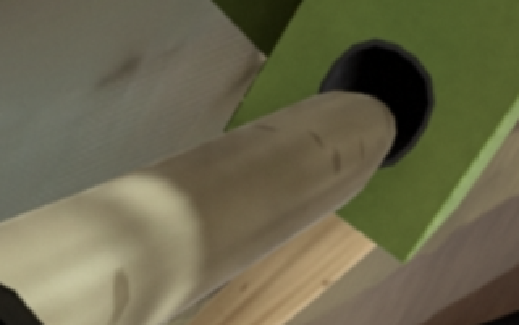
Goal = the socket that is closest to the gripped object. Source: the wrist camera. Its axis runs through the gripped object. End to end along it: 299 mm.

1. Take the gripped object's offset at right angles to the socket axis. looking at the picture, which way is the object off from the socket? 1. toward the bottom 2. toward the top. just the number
1

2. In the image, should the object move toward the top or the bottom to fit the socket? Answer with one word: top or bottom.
top

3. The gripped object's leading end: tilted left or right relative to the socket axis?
left

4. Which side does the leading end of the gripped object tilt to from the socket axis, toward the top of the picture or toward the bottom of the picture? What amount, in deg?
8.0° down

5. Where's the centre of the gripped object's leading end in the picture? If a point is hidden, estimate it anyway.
(357, 135)

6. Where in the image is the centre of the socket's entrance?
(373, 105)

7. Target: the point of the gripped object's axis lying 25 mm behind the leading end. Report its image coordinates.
(320, 156)

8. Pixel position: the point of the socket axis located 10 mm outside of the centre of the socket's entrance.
(354, 119)

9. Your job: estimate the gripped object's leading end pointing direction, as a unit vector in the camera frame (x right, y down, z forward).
[0.36, -0.11, 0.93]

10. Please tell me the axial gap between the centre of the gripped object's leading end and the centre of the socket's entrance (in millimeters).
4

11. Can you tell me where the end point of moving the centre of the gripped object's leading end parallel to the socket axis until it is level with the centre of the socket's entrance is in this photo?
(363, 130)

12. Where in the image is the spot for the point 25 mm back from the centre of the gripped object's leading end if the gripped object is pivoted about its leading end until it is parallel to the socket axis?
(308, 174)
